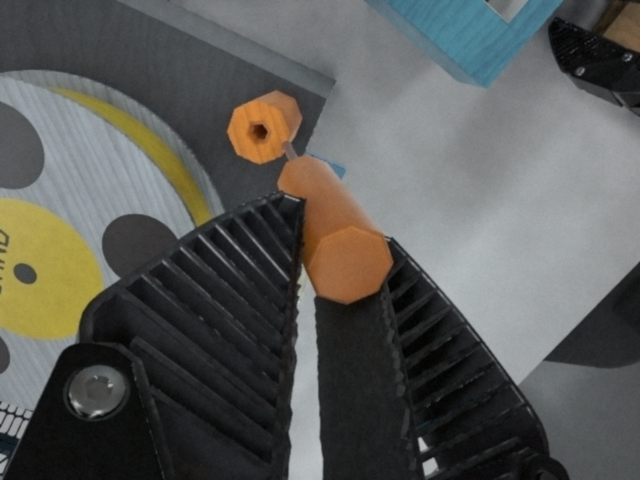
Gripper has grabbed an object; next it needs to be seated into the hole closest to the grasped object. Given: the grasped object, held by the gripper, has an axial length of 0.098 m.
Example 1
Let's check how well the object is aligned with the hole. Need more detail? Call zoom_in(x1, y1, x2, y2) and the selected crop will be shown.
zoom_in(240, 50, 390, 200)
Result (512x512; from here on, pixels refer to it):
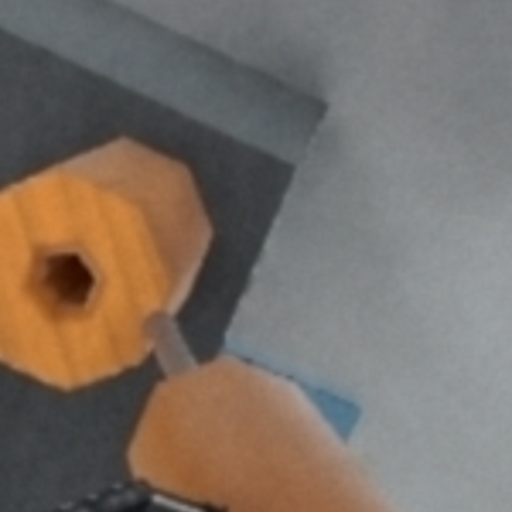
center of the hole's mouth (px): (63, 282)
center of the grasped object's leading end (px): (157, 324)
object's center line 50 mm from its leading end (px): (226, 456)
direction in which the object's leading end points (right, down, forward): [-0.18, -0.40, 0.90]
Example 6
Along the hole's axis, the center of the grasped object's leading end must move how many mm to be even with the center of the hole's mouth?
Can't tell exactly when looking along the axis: probably 0 to 14 mm. A look from the side would help.
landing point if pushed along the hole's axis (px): (161, 319)
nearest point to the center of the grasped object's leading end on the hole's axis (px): (58, 287)
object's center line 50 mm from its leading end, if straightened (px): (69, 448)
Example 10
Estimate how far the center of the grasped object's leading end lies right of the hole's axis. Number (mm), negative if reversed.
11
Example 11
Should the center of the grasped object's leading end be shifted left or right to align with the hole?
left
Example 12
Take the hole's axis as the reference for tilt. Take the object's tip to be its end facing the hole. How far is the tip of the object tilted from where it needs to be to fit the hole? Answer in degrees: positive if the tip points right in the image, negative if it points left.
-14°
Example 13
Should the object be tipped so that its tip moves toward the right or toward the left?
Its tip should move toward the right.
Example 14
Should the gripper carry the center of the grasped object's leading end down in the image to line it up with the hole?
no
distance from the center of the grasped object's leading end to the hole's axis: 11 mm
